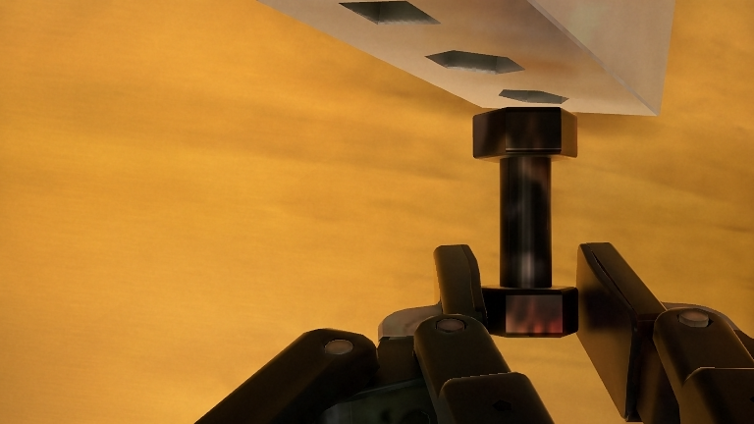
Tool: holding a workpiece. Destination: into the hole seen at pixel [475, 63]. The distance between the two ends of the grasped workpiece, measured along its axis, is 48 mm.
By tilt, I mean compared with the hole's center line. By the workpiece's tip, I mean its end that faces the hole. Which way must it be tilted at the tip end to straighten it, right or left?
right

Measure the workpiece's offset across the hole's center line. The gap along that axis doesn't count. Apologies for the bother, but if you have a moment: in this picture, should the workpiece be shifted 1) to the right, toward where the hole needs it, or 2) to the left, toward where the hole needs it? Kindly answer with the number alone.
2

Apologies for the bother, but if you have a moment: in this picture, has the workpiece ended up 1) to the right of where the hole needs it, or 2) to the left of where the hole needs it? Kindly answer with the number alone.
1

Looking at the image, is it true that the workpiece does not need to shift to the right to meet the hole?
Yes

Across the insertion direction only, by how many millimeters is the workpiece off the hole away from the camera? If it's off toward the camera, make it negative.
-6 mm

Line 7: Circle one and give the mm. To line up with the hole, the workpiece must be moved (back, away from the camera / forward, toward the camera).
Back, away from the camera, 6 mm

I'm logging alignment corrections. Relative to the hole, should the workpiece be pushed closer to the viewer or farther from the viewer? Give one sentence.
It should be pushed farther from the viewer.
